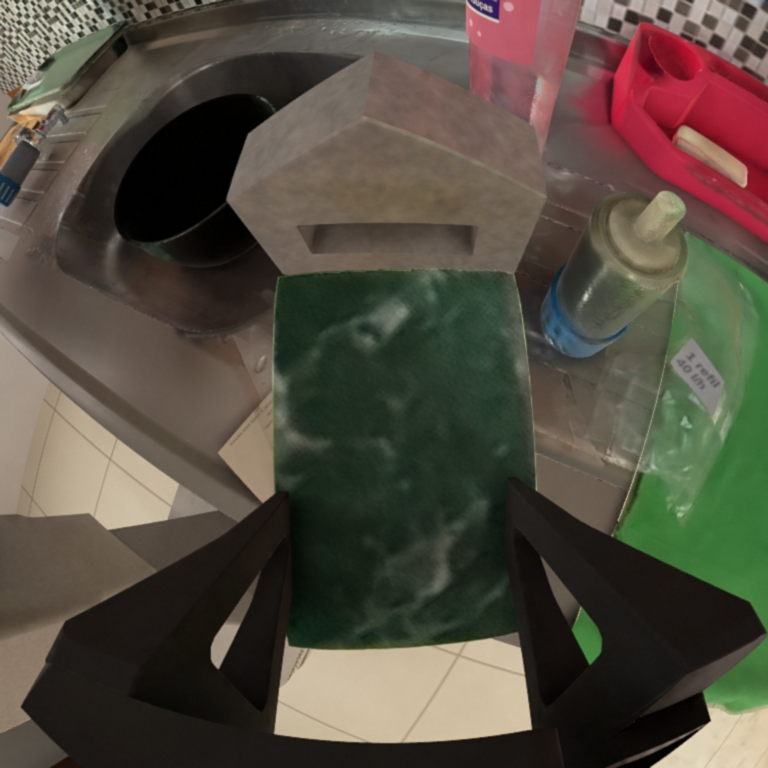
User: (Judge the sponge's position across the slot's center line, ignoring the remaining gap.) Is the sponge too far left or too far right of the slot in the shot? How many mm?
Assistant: Right, 4 mm

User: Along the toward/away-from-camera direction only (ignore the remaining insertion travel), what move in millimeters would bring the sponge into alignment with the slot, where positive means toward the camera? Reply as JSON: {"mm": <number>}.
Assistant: {"mm": -31}

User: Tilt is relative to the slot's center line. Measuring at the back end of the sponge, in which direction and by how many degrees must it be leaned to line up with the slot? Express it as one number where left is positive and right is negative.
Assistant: +6°

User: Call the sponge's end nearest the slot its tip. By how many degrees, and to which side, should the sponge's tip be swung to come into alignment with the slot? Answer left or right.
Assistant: 6 degrees, right

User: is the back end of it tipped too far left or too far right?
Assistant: right

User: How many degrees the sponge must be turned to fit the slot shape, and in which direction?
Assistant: 7° counterclockwise

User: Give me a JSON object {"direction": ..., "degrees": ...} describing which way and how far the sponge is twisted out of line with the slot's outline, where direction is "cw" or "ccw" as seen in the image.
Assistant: {"direction": "cw", "degrees": 7}

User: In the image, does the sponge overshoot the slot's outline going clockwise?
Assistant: Yes.
